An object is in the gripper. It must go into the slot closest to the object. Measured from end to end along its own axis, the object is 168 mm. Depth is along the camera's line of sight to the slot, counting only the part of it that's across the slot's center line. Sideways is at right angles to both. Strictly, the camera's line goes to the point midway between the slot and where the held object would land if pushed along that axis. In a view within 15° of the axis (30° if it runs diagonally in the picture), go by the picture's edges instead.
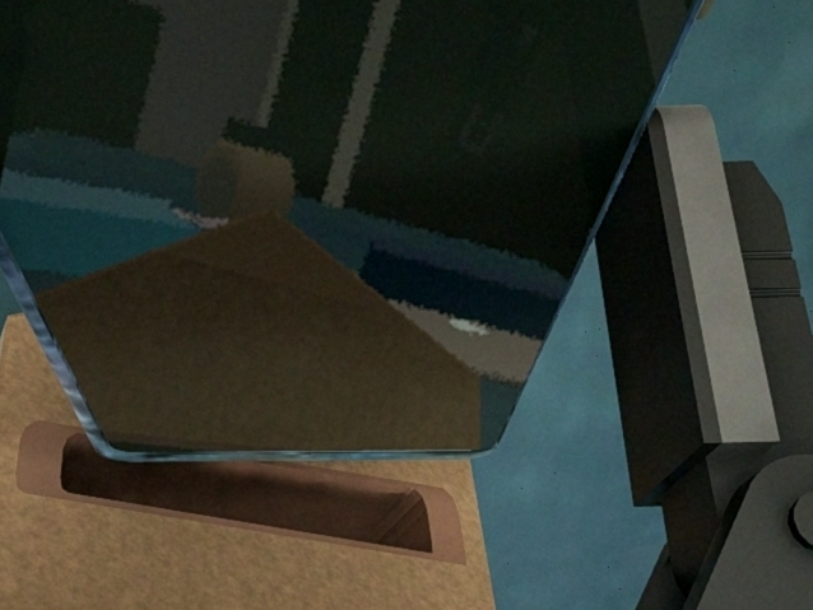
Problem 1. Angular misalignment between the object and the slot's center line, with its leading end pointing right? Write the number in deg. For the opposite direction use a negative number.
13.2
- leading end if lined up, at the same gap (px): (295, 441)
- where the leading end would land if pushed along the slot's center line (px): (258, 490)
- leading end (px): (295, 441)
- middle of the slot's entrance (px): (258, 490)
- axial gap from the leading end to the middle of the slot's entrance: 18.3 mm
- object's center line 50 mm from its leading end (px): (292, 310)
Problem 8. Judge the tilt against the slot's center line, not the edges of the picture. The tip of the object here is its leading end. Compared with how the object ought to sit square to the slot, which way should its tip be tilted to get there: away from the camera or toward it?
Toward it
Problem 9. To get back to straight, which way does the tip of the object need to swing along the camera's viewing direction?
Toward the camera
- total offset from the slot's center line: 0.1 mm
